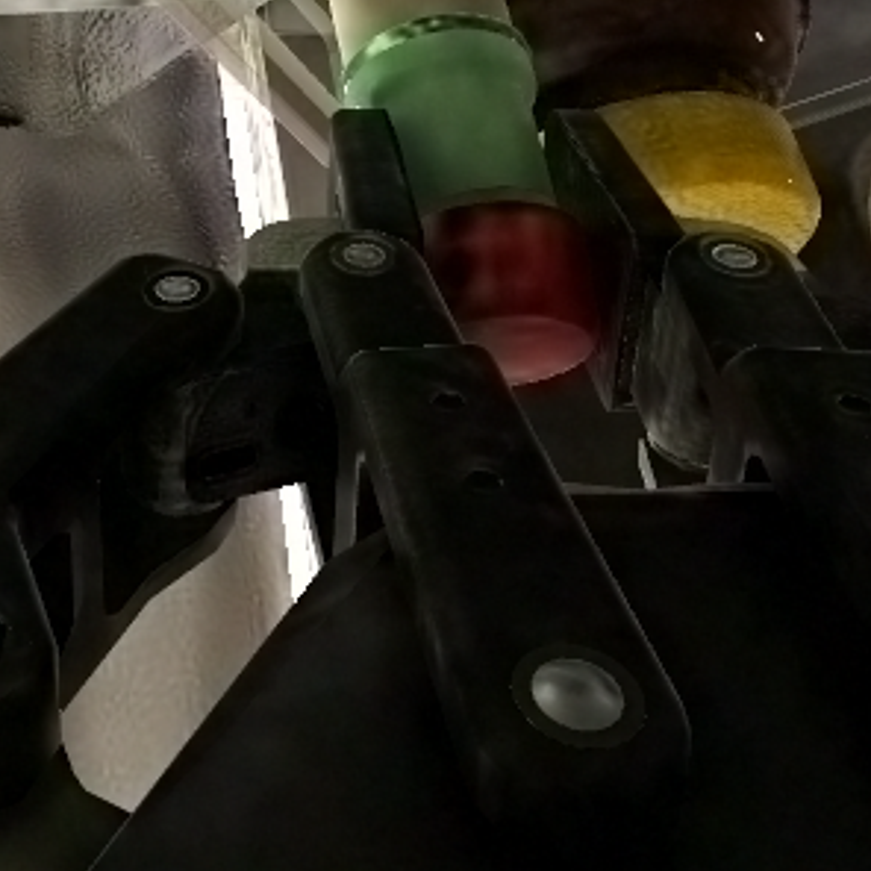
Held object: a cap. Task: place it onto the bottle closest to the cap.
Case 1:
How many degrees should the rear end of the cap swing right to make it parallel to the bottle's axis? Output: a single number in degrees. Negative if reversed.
5
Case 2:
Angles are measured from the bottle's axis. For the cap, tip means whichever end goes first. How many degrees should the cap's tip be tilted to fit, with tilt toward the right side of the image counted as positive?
-5°
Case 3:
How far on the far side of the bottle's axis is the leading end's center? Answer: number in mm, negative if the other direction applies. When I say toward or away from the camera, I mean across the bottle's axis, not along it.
-7.0
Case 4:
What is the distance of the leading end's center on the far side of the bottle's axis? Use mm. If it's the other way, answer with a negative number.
-7.0
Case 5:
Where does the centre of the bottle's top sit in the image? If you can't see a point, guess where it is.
(473,230)
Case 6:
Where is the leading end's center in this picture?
(482,247)
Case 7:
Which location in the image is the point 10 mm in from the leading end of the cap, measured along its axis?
(494,326)
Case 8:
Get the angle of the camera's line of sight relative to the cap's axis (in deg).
64°
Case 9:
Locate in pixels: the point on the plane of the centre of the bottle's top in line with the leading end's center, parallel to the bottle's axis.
(472,205)
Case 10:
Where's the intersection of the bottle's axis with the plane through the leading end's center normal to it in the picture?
(484,272)
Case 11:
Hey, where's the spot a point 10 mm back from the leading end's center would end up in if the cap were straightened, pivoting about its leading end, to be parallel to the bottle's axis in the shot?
(502,325)
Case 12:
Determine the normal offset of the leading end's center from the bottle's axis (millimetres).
7.0 mm
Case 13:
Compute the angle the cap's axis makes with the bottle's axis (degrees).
5°
